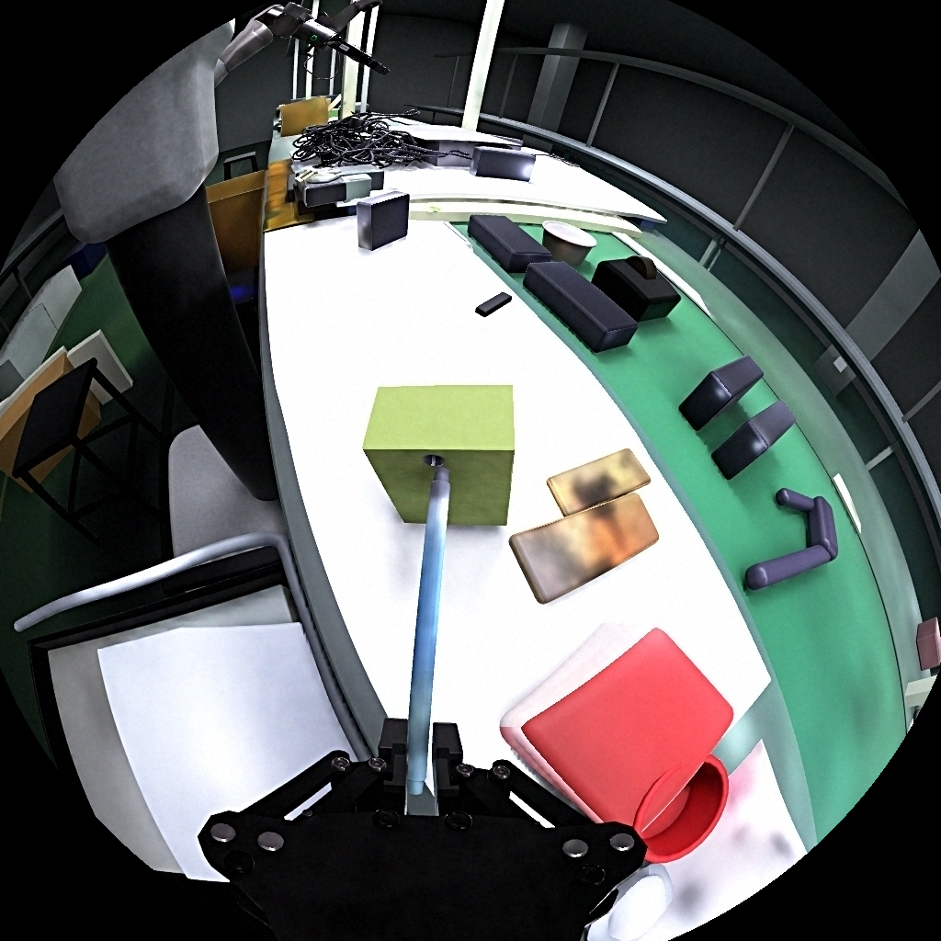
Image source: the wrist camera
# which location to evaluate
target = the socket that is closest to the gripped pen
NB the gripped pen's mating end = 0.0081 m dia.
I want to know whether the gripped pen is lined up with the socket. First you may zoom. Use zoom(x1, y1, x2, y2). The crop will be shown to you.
zoom(390, 440, 510, 560)
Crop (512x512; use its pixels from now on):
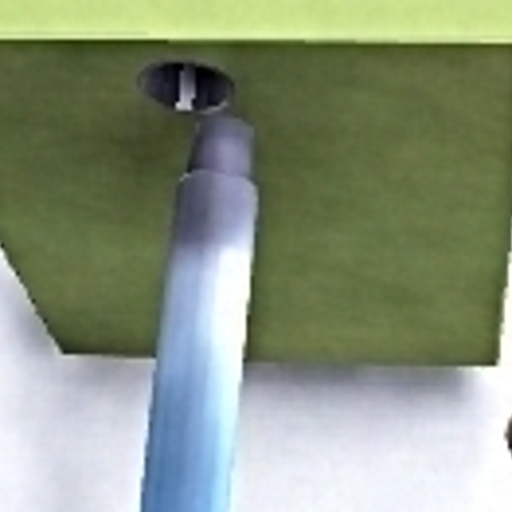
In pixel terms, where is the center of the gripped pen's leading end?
(224, 128)
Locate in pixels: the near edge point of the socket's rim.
(188, 63)
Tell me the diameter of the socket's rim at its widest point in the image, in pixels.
87
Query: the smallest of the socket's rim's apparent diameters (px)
46
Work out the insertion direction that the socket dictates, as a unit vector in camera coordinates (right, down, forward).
[0.05, -0.86, 0.50]
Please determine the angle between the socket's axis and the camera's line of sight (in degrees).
59
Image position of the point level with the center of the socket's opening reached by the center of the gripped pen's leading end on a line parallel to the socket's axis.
(226, 100)
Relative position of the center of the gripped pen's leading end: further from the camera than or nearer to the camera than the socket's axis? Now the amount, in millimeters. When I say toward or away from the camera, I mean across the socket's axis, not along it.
1.7 mm further
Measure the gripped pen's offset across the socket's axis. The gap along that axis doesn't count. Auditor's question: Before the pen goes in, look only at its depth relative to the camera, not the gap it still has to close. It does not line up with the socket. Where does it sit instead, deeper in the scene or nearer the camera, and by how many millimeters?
Deeper in the scene, 1.7 mm
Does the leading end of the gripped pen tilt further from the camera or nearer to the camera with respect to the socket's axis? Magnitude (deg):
4° nearer
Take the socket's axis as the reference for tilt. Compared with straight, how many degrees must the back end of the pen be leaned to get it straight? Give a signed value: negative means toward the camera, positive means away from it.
-4°
